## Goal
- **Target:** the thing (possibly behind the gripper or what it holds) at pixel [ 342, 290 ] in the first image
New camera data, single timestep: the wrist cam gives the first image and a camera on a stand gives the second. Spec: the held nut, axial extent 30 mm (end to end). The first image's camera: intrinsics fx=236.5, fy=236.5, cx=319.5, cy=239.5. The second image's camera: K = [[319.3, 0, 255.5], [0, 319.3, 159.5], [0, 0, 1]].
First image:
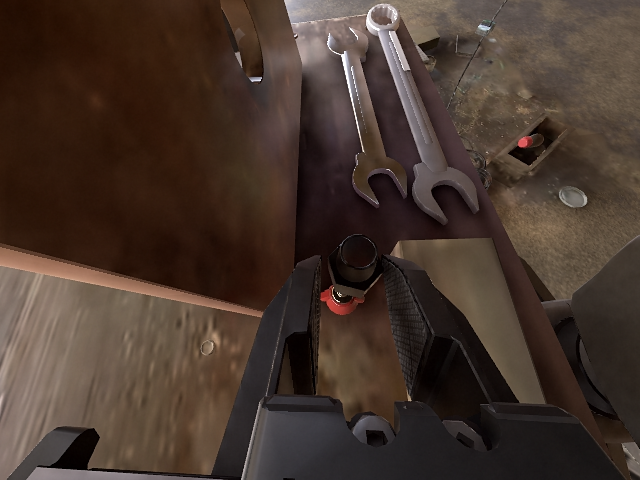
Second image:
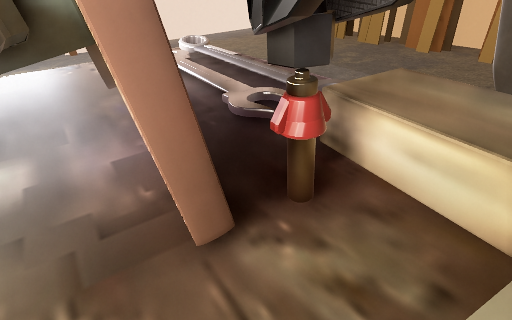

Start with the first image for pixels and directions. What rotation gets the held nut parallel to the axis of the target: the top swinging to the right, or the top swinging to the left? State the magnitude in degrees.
Left, 1°
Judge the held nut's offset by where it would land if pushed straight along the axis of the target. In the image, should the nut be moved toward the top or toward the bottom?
Bottom
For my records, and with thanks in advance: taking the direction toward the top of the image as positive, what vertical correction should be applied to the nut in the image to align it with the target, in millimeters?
-8.0 mm
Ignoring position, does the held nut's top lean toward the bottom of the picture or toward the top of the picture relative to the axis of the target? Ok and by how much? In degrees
Up, 1°
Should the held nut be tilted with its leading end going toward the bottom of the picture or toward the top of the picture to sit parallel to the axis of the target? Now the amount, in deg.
Up, 1°
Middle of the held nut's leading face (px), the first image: (352, 273)
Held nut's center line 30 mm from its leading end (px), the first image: (359, 251)
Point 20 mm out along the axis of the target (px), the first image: (344, 280)
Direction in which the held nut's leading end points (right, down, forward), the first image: [0.04, 0.42, 0.91]
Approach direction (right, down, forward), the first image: [0.06, 0.39, 0.92]
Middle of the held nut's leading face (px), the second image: (300, 60)
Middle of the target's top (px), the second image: (302, 69)
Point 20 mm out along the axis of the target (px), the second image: (303, 4)
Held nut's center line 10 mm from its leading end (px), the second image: (301, 31)
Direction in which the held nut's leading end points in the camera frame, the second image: [0.05, 0.88, 0.48]
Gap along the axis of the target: 0.0006 m
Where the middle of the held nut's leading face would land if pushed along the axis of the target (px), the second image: (300, 62)
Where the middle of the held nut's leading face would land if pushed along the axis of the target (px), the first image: (352, 274)
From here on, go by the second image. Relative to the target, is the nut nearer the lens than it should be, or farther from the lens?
Farther
